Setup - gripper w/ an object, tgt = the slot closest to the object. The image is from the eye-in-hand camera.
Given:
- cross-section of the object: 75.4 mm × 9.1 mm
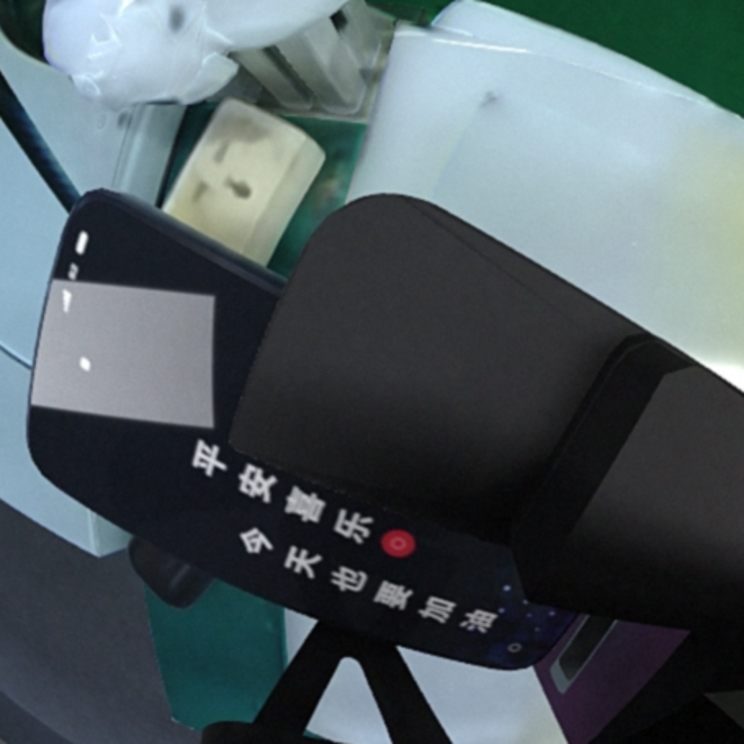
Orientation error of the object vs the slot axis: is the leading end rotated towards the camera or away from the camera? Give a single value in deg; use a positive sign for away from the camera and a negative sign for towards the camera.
-1
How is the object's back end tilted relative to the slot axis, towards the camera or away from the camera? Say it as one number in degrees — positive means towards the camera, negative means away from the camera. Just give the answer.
-1
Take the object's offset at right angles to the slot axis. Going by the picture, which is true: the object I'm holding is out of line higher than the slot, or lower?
lower
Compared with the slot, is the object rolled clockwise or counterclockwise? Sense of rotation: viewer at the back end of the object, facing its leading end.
Clockwise
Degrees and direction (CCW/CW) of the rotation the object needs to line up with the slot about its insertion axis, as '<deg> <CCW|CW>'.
4 CCW
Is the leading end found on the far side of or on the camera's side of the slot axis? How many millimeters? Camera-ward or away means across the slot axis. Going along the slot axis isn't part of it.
Camera's side, 1.8 mm
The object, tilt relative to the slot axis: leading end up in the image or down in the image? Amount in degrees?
Down, 1 deg
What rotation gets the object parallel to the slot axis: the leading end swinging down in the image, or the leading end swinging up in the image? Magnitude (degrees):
Up, 1 deg
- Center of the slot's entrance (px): [626, 581]
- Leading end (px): [595, 582]
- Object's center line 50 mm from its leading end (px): [427, 528]
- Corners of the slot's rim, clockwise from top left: [684, 463], [705, 478], [569, 683], [557, 661]
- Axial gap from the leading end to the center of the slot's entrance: 12.2 mm
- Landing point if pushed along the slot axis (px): [627, 590]
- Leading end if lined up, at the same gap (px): [594, 573]
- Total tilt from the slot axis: 2 deg
